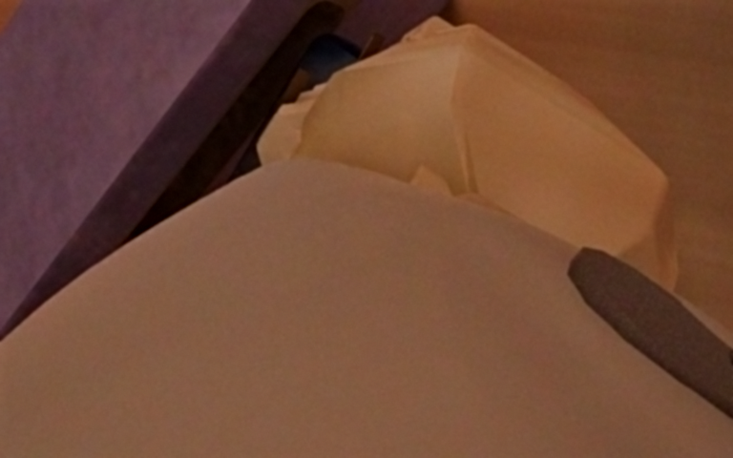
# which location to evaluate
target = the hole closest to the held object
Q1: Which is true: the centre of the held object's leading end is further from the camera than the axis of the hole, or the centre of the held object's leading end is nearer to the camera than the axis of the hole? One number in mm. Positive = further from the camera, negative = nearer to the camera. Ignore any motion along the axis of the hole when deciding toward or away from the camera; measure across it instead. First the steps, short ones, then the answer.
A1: Leading end at (243, 169), hole at (226, 140)
Gap along the axis ≈ 8.5 mm
Pushed straight in, it lands at (219, 145)
Its miss has a component of 0.8 px nearer to the camera
Scale that way ≈ 1.3 px/mm
Offset = 0.8 / 1.3 = 0.6 mm
So: -0.6

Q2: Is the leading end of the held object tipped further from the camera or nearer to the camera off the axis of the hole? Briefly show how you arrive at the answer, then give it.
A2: If it were straight, the held object would be seen about 74° from end-on
It's seen about 70° from end-on
Its tail end leans 74 - 70 = 4° nearer to the camera, so its leading end points further from the camera
So: further

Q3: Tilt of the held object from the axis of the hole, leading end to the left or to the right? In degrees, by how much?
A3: left, 8 deg

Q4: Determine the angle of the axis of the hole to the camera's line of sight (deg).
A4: 72 deg

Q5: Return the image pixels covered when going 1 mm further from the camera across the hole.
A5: 1.3

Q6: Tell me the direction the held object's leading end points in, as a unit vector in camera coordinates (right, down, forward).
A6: [-0.79, -0.59, 0.18]
